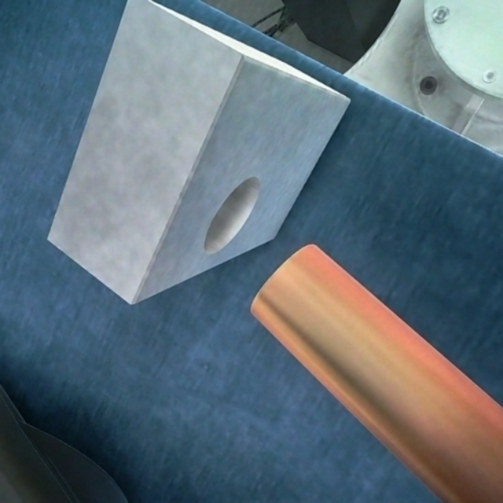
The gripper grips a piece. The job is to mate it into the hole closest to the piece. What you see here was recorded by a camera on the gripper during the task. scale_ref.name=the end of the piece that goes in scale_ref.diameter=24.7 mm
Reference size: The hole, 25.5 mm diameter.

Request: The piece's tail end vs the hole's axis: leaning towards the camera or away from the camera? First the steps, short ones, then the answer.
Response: If it were straight, the piece would be seen about 81° from end-on
It's seen about 79° from end-on
Its tail end leans 81 - 79 = 2° towards the camera, so its leading end points away from the camera
Answer: towards
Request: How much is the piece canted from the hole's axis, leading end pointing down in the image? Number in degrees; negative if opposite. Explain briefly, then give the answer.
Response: Leading end at [282, 278]
50 mm back along its center line: [436, 422]
If it were straight, that would be at [454, 397]
The difference has a component of 30.3 px down in the image
At about 4.27 px/mm, that's 30.3 / 4.27 = 7.1 mm
Its tail end leans asin(7.1 / 50) = 8° that way, so its leading end points up in the image
Answer: -8
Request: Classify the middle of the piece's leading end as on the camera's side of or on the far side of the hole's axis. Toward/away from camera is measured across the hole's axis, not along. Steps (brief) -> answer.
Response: Leading end at [282, 278], hole at [233, 216]
Gap along the axis ≈ 22.2 mm
Pushed straight in, it lands at [215, 232]
Its miss has a component of 5.3 px towards the camera
Scale that way ≈ 1.16 px/mm
Offset = 5.3 / 1.16 = 4.6 mm
Answer: camera's side
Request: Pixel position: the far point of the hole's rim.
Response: [243, 224]
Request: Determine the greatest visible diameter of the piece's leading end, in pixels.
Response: 93 px
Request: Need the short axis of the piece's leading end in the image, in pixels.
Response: 18 px
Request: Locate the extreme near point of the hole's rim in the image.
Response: [220, 206]
